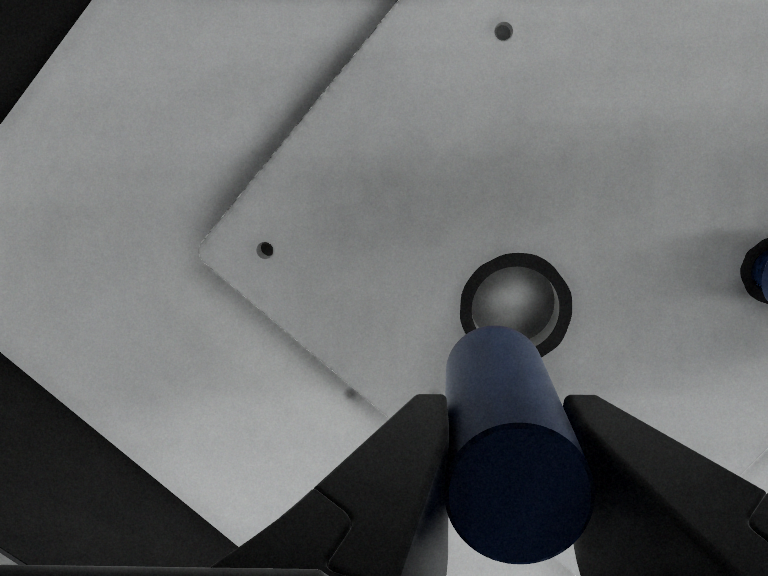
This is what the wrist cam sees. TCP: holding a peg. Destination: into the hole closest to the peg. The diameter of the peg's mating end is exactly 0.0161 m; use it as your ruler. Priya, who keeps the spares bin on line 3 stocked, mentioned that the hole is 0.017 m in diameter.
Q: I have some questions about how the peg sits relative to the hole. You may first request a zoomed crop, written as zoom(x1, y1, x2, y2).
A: zoom(260, 166, 670, 576)
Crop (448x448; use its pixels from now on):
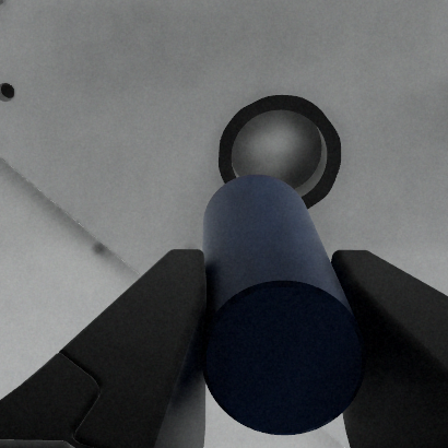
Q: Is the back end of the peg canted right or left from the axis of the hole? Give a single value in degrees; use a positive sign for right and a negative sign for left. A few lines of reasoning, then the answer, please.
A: Leading end at [256, 225]
30 mm back along its center line: [269, 291]
If it were straight, that would be at [272, 294]
The difference has a component of 3.3 px left
At about 8.5 px/mm, that's 3.3 / 8.5 = 0.4 mm
Its back end leans asin(0.4 / 30) = 1° that way, so its leading end points right
=> -1
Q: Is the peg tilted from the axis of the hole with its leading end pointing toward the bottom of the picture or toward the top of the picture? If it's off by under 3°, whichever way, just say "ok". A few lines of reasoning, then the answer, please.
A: Leading end at [256, 225]
30 mm back along its center line: [269, 291]
If it were straight, that would be at [272, 294]
The difference has a component of 3.6 px toward the top of the picture
At about 8.06 px/mm, that's 3.6 / 8.06 = 0.4 mm
Its back end leans asin(0.4 / 30) = 1° that way, so its leading end points toward the bottom of the picture
=> ok
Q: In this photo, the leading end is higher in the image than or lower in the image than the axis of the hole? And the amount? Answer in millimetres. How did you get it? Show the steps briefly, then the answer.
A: Leading end at [256, 225], hole at [279, 157]
Gap along the axis ≈ 27.2 mm
Pushed straight in, it lands at [246, 184]
Its miss has a component of 27.7 px toward the bottom of the picture
Scale that way ≈ 5.45 px/mm
Offset = 27.7 / 5.45 = 5.1 mm
=> Lower, 5.1 mm
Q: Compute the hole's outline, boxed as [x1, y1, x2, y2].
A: [231, 109, 327, 203]
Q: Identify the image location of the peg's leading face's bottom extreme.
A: [254, 276]
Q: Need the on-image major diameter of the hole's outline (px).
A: 97 px
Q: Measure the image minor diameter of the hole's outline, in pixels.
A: 93 px
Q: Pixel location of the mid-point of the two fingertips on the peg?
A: [254, 291]
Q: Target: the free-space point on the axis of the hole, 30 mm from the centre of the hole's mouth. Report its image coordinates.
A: [298, 198]
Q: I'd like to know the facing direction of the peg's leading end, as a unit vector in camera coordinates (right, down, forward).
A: [0.08, -0.16, 0.98]
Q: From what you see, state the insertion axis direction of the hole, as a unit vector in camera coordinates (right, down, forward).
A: [0.06, -0.17, 0.98]
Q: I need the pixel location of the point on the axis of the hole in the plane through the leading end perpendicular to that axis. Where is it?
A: [295, 193]
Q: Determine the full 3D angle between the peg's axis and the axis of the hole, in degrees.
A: 1°
